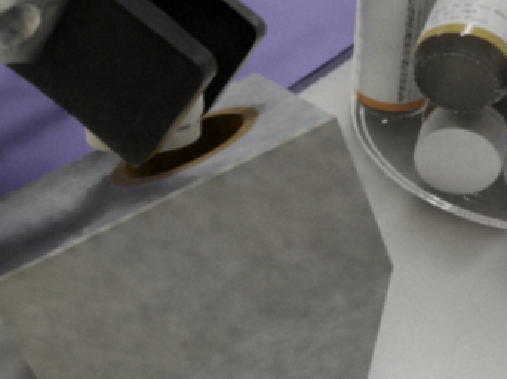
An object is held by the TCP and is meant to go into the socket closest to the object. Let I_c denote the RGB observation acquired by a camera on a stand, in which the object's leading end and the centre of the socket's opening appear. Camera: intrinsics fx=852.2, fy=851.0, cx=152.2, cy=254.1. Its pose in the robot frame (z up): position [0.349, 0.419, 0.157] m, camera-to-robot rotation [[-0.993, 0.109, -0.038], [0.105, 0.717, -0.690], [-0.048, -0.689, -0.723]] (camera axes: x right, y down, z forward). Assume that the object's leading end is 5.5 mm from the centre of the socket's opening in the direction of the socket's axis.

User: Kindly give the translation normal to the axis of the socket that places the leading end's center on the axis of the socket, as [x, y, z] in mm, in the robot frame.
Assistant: [-5.5, -3.8, 0.4]
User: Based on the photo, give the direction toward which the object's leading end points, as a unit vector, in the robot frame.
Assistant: [0.03, 0.37, -0.93]
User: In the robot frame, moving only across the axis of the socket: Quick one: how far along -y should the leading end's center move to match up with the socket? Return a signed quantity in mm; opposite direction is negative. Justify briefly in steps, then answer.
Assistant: Move right ≈ 6.0 mm, along [-0.94, -0.16, 0.30]
Move to the far side ≈ 3.2 mm, along [0.02, -0.91, -0.42]
y: 6.0 × -0.16 + 3.2 × -0.91 = -3.9 mm
Final answer: 3.9
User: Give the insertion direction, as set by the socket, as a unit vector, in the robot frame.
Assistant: [-0.34, 0.39, -0.86]
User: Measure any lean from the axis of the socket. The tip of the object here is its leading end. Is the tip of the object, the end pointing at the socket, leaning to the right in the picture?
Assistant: No
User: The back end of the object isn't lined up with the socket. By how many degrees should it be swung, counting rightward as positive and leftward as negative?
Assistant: -21°
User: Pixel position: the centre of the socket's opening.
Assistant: [183, 144]
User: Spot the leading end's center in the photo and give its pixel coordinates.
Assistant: [143, 136]
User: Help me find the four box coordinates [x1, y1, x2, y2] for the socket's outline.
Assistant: [124, 113, 244, 177]
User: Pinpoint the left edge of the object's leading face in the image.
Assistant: [86, 141]
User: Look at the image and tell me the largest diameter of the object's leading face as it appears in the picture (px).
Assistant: 114 px
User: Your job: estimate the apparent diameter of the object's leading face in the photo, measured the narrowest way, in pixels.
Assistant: 33 px
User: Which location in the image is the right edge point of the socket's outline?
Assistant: [242, 116]
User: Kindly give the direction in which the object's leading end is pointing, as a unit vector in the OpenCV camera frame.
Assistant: [0.05, 0.91, 0.42]
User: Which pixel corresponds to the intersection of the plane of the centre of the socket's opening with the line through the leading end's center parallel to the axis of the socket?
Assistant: [156, 162]
